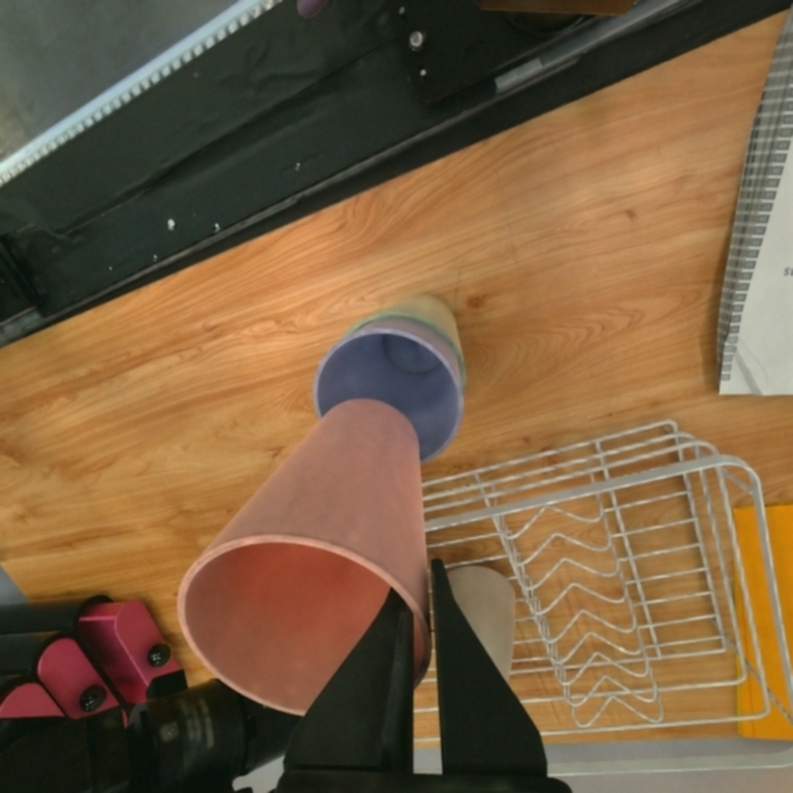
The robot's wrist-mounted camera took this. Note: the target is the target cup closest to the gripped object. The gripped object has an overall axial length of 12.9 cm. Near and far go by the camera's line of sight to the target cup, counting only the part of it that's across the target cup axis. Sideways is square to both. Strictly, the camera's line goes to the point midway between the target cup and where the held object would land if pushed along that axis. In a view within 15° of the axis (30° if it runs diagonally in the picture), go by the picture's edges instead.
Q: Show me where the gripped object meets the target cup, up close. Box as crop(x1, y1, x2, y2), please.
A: crop(10, 210, 500, 700)
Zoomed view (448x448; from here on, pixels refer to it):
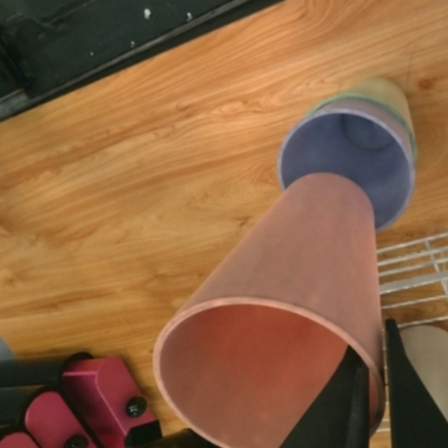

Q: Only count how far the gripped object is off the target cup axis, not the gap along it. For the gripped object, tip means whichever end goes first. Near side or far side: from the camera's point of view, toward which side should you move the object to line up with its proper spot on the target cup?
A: Near side

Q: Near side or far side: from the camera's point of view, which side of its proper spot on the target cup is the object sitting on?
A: Far side

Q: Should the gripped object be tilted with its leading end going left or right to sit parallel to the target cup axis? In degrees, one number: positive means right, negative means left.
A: +4

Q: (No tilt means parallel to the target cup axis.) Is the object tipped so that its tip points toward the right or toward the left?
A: Its tip points toward the left.

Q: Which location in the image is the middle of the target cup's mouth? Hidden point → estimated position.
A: (344, 176)

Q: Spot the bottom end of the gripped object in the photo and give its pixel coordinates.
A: (326, 213)

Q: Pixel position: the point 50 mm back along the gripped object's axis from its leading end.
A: (311, 260)

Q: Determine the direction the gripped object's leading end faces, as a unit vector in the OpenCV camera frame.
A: [0.11, -0.42, 0.90]

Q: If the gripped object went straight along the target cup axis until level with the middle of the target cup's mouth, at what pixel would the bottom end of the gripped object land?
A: (328, 211)
